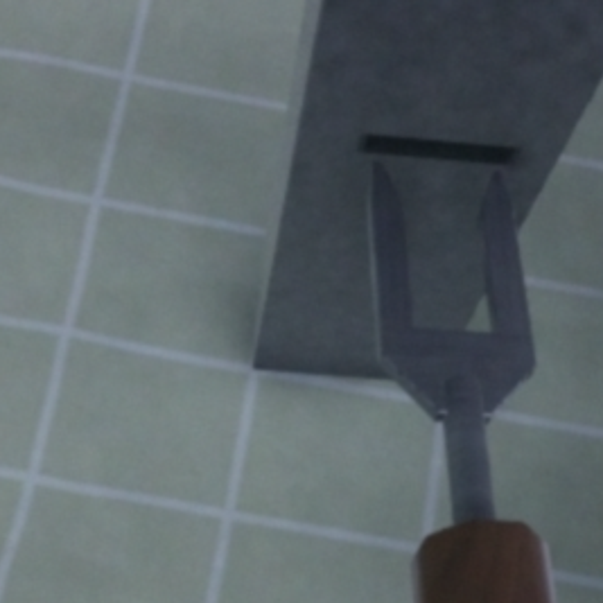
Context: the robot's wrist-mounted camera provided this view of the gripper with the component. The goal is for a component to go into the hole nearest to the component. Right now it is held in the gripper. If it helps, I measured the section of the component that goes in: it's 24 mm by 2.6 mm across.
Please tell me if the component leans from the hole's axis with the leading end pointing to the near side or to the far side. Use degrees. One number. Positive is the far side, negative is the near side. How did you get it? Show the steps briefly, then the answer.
If it were straight, the component would be seen about 50° from end-on
It's seen about 41° from end-on
Its back end leans 50 - 41 = 9° to the near side, so its leading end points to the far side
Answer: 9
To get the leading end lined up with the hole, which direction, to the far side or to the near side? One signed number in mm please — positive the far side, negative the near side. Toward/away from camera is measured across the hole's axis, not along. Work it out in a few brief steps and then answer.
Leading end at x=436, y=171, hole at x=438, y=149
Gap along the axis ≈ 5.8 mm
Pushed straight in, it lands at x=436, y=142
Its miss has a component of 7.5 px to the near side
Scale that way ≈ 4.27 px/mm
Offset = 7.5 / 4.27 = 1.8 mm
Answer: 1.8
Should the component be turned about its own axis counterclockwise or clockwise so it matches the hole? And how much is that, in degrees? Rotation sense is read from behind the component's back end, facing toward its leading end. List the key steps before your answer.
Across its leading end, its midline runs from x=370, y=166 to x=501, y=177
Matched to the hole, that would run from x=370, y=167 to x=501, y=175
So it's rolled about 1° clockwise
Answer: counterclockwise, 1°
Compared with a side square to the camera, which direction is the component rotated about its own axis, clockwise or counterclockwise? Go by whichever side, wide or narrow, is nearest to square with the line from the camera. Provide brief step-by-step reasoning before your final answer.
Across its leading end, its midline runs from x=370, y=166 to x=501, y=177
Square to the camera, that would run from x=369, y=186 to x=505, y=156
So it's rolled about 21° clockwise
Answer: clockwise
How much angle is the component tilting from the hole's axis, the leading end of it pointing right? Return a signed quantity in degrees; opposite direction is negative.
-4
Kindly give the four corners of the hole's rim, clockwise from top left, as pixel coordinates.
x=367, y=134, x=516, y=147, x=508, y=164, x=362, y=151
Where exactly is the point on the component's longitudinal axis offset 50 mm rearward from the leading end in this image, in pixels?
x=462, y=413
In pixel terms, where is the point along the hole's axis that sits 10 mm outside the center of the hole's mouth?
x=438, y=200
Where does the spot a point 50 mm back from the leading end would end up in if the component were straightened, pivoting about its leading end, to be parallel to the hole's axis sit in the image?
x=436, y=444
